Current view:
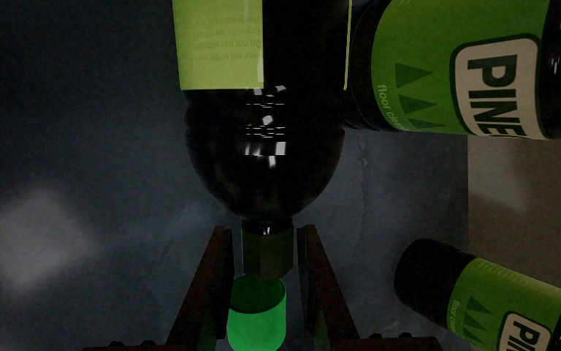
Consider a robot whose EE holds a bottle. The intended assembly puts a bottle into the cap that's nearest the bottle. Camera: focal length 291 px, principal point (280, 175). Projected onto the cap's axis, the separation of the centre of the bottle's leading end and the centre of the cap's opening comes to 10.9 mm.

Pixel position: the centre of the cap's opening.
(254, 291)
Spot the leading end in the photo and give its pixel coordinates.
(267, 265)
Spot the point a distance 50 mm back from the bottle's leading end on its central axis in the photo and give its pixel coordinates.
(265, 162)
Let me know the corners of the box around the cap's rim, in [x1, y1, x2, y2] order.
[226, 274, 282, 311]
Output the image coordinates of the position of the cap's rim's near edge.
(254, 311)
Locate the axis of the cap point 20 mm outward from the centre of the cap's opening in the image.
(251, 253)
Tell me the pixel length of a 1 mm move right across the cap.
2.1
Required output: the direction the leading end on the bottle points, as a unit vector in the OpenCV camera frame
[0.00, 0.97, 0.26]
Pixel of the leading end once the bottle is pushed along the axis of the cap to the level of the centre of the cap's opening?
(268, 284)
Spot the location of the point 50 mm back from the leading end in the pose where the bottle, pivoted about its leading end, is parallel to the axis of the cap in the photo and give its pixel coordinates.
(261, 163)
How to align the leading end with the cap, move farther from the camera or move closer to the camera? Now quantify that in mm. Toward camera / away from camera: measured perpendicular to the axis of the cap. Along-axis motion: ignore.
Closer, 3.9 mm
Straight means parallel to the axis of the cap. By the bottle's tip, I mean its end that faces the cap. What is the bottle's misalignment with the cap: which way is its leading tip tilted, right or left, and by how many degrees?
Left, 2.0 degrees
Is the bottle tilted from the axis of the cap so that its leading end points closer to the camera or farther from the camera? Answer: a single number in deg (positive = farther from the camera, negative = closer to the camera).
0.0
